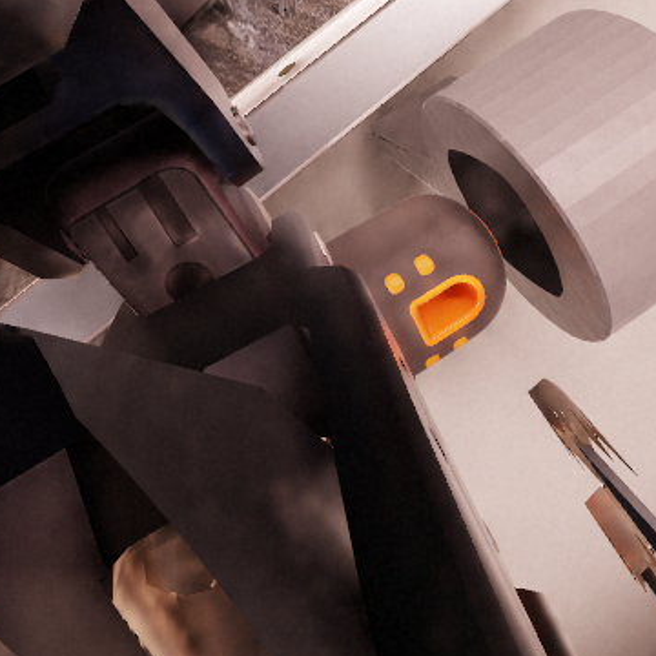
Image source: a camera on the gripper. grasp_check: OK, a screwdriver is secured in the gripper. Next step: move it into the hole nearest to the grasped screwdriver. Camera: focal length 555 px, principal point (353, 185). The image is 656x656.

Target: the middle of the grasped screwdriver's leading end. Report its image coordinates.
(484, 234)
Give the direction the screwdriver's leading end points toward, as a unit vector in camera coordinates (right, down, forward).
[0.85, -0.49, 0.21]
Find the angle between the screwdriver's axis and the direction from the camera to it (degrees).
69.4 degrees
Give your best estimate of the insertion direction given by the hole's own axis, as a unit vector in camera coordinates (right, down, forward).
[0.84, -0.54, 0.10]
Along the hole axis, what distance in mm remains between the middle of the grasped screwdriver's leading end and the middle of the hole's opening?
3.8 mm
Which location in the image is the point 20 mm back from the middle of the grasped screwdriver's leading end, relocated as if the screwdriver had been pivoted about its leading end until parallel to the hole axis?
(407, 286)
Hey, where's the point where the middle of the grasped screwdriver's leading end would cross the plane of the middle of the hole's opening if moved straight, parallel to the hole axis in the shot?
(499, 225)
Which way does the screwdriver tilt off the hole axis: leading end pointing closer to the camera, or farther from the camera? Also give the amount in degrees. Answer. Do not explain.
farther, 6.7 degrees
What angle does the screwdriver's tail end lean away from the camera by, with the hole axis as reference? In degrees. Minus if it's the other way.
-6.7
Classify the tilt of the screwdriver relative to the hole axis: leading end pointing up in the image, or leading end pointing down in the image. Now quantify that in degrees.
down, 1.1 degrees
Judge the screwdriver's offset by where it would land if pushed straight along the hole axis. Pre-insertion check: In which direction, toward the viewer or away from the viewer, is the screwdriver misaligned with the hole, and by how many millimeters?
Away from the viewer, 3.1 mm
